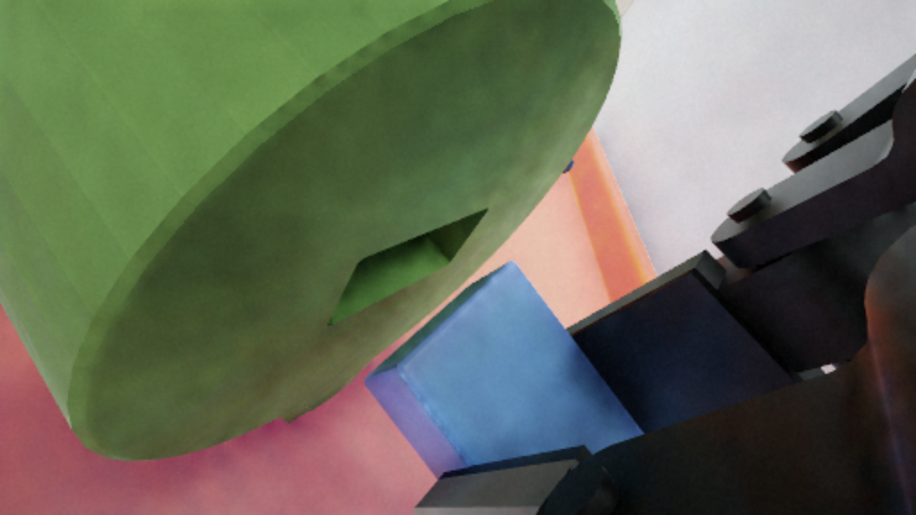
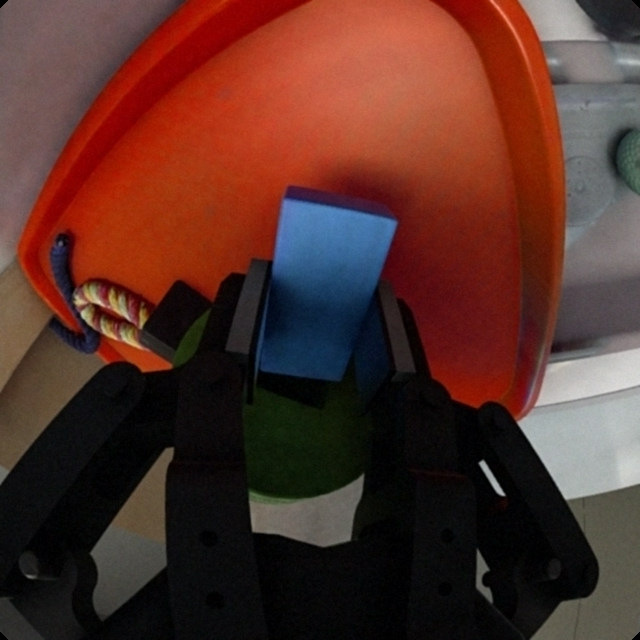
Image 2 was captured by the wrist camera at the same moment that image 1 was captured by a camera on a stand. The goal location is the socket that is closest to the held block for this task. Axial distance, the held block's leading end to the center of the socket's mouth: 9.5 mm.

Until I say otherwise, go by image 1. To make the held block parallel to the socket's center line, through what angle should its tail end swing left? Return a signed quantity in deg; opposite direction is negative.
-4
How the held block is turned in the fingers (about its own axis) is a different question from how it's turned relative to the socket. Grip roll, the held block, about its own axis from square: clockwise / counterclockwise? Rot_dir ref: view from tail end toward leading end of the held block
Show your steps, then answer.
Across its leading end, its midline runs from [373, 373] to [490, 271]
Square in the fingers, that would run from [372, 374] to [492, 270]
So it's rolled about 2° clockwise
=> Clockwise
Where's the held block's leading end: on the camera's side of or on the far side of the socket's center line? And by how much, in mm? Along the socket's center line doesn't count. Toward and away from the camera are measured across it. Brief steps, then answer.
Image 1: leading end at [439, 315], socket at [414, 262]
Image 2: leading end at [301, 363], socket at [290, 378]
Let g be the gap along the axis, d the offset away from image 1's camera, and s the offset to the right in image 1
s ≈ -2.6 mm
In image 1 it looks 9.3 mm out along the axis: 0.96 g + 0.29 d + 0.01 s = 9.3
In image 2 it looks 1.3 mm across the axis (right is positive): -0.75 d - 0.66 s = 1.3
Solving: g = 9.5 mm, d = 0.6 mm
=> Far side, 0.6 mm
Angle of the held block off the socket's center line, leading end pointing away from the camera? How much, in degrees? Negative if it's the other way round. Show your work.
If it were straight, the held block would be seen about 81° from end-on
It's seen about 96° from end-on
Its tail end leans 96 - 81 = 15° away from the camera, so its leading end points towards the camera
=> -15
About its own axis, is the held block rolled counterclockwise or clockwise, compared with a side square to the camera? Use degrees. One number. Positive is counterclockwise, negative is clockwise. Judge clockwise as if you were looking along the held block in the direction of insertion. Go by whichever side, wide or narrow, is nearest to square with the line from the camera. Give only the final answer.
-32
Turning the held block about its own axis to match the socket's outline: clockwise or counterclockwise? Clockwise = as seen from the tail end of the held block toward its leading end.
Clockwise
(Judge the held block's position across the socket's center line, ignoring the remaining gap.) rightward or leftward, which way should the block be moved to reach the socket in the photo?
rightward
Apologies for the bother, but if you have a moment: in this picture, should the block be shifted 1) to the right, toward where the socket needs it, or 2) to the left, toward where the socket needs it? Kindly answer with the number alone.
1
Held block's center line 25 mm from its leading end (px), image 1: [531, 436]
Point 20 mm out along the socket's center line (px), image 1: [494, 353]
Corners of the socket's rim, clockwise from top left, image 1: [360, 259], [490, 206], [448, 264], [323, 329]
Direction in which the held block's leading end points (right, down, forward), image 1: [-0.60, -0.80, -0.02]
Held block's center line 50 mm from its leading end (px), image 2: [330, 236]
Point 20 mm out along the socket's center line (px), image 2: [302, 352]
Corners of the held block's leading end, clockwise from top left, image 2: [264, 343], [338, 354], [340, 383], [258, 372]
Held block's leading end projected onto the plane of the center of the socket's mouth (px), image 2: [295, 374]
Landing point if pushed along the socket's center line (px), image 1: [403, 273]
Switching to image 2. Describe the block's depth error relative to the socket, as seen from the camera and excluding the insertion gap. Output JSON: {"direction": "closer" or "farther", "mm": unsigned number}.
{"direction": "farther", "mm": 2.3}
